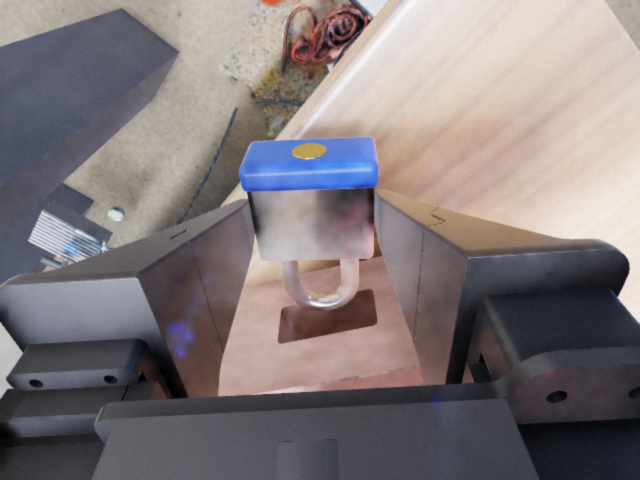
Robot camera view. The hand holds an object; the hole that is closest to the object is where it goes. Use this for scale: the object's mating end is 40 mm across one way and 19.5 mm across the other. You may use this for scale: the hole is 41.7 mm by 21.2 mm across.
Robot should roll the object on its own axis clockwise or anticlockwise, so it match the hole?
anticlockwise
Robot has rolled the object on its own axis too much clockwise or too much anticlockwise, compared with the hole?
clockwise
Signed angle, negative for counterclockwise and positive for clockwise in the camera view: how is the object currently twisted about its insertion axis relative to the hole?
3°
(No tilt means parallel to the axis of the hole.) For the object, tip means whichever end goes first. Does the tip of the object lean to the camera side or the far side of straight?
It leans to the far side, by 6°.
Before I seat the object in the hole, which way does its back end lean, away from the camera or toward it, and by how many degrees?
Toward the camera, by 6 degrees.
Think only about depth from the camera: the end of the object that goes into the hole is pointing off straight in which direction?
Away from the camera
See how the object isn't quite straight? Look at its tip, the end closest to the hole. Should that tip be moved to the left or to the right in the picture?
Right
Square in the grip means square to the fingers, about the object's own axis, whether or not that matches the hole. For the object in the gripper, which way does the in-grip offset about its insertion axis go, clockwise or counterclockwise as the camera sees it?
clockwise
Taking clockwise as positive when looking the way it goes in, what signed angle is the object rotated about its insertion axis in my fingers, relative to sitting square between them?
4°
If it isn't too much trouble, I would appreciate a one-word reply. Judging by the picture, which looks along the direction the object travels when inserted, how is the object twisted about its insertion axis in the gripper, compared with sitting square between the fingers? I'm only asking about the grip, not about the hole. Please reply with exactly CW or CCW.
CW
